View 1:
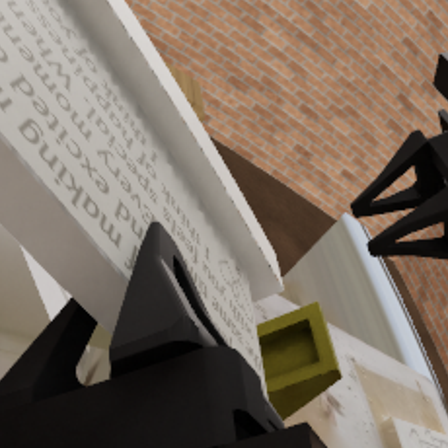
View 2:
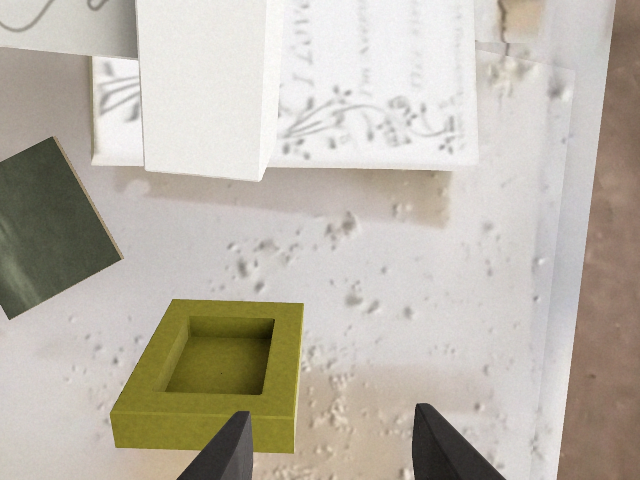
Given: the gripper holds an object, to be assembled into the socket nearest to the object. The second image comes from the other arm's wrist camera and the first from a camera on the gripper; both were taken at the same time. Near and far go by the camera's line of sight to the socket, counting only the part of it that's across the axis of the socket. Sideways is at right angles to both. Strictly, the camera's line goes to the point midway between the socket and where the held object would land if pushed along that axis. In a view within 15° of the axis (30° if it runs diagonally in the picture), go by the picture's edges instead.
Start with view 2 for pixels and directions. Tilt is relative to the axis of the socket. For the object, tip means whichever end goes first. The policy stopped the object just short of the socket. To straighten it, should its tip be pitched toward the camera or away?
Its tip should be pitched toward the camera.

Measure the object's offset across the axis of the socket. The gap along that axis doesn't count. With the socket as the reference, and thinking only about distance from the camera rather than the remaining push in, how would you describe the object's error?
Closer to the camera than the target

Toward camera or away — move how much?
7.1 mm away from the camera.

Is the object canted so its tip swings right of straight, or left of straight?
Left

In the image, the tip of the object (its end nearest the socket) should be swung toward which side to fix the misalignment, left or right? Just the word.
right

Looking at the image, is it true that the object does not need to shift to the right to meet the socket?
Yes
